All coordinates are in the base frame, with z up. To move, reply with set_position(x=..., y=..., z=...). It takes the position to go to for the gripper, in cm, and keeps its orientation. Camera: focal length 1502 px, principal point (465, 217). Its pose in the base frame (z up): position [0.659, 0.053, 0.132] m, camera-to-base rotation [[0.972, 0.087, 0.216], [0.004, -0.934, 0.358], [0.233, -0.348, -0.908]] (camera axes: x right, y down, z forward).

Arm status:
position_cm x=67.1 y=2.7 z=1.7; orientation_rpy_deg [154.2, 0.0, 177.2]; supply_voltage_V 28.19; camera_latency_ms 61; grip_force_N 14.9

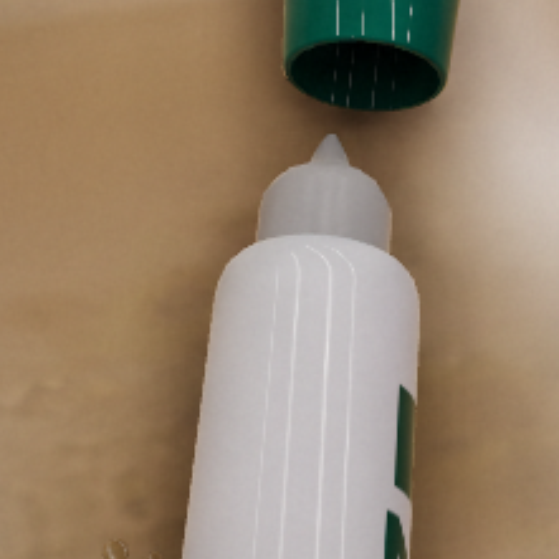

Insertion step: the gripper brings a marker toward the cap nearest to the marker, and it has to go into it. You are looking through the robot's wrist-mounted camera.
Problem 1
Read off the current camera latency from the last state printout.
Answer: 61 ms
